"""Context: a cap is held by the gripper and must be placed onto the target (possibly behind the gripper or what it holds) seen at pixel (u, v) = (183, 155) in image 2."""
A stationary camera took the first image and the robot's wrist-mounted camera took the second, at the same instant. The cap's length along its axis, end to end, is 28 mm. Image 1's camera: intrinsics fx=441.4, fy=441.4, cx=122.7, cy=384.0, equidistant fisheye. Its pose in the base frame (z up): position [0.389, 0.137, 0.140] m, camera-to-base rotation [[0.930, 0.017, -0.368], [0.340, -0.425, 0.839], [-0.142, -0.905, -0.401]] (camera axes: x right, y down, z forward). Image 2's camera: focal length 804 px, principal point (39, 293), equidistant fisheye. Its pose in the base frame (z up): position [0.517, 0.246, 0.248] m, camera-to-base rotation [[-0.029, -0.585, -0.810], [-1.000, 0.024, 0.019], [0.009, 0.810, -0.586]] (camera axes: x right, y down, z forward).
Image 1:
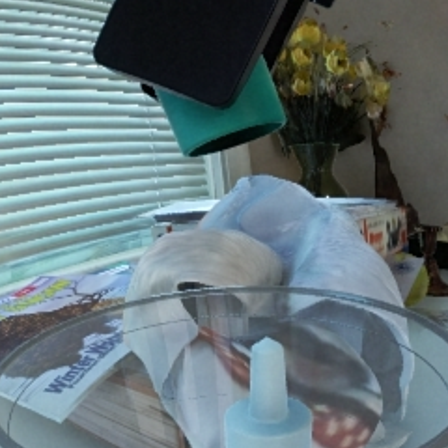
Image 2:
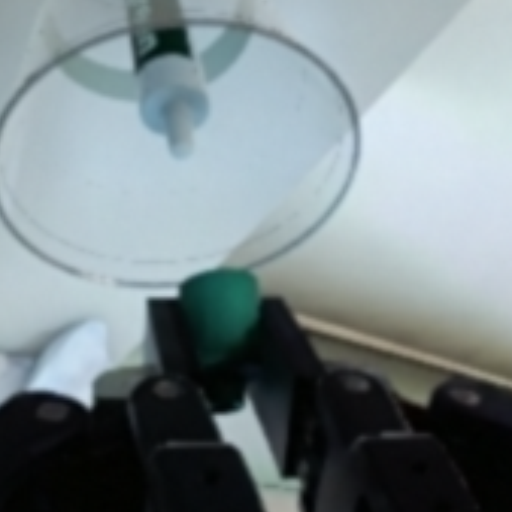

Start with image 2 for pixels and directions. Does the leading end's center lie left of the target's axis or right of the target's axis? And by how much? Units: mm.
Right, 3 mm
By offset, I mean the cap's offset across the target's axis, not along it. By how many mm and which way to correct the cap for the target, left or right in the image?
3 mm left
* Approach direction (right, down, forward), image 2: [-0.01, -0.81, 0.59]
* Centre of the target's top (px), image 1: (267, 340)
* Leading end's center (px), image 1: (235, 141)
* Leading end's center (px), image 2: (217, 282)
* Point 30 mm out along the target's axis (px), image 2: (200, 254)
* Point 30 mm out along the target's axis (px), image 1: (255, 175)
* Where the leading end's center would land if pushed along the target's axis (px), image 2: (195, 162)
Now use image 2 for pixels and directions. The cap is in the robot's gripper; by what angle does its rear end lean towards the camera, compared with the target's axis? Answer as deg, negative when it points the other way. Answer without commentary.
-12
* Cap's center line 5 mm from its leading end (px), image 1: (225, 114)
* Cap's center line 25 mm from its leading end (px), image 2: (220, 397)
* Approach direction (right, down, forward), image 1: [0.14, 0.91, 0.40]
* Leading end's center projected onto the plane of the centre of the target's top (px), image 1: (252, 346)
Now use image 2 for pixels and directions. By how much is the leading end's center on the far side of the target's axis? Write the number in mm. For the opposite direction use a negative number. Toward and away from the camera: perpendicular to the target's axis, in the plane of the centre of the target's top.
3
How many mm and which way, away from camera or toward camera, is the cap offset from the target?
3 mm away from the camera.
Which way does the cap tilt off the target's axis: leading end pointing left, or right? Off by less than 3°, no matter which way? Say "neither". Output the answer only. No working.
Right
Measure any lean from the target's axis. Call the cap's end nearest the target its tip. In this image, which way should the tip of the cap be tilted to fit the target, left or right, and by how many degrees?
Left, 7 degrees
